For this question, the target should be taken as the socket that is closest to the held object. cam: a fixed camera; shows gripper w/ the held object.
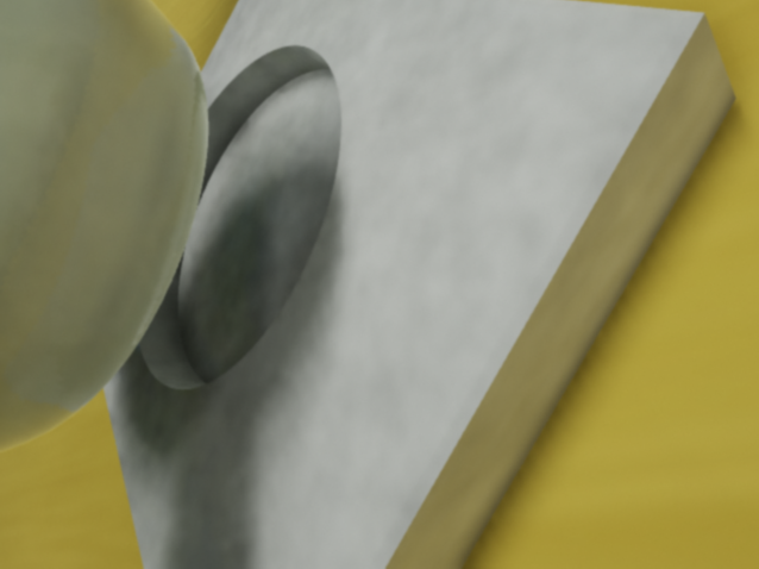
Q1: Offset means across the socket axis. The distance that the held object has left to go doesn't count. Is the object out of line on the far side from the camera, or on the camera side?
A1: On the camera side, 7.0 mm.
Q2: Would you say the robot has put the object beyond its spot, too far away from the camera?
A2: No
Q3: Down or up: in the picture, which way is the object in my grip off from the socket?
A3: down
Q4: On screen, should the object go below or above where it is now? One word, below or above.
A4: above
